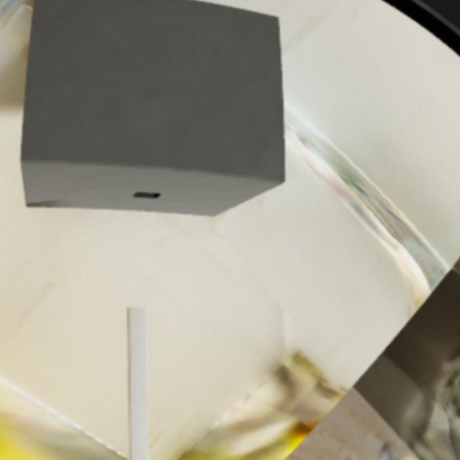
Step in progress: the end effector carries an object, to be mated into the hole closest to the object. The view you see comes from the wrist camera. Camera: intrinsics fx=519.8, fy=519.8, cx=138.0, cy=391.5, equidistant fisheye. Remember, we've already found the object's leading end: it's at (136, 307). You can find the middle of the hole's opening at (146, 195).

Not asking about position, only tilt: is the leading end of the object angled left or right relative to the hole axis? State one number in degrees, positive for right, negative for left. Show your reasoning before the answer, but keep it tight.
Leading end at (136, 307)
30 mm back along its center line: (137, 411)
If it were straight, that would be at (134, 411)
The difference has a component of 3.5 px right
At about 3.44 px/mm, that's 3.5 / 3.44 = 1.0 mm
Its tail end leans asin(1.0 / 30) = 2° that way, so its leading end points left
So: -2

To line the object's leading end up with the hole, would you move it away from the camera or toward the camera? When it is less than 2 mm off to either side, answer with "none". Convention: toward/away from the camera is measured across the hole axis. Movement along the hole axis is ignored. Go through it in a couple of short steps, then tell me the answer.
Leading end at (136, 307), hole at (146, 195)
Gap along the axis ≈ 34.3 mm
Pushed straight in, it lands at (139, 189)
Its miss has a component of 5.6 px toward the camera
Scale that way ≈ 0.76 px/mm
Offset = 5.6 / 0.76 = 7.4 mm
So: Away

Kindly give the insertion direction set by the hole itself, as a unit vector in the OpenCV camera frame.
[0.02, -0.99, -0.15]
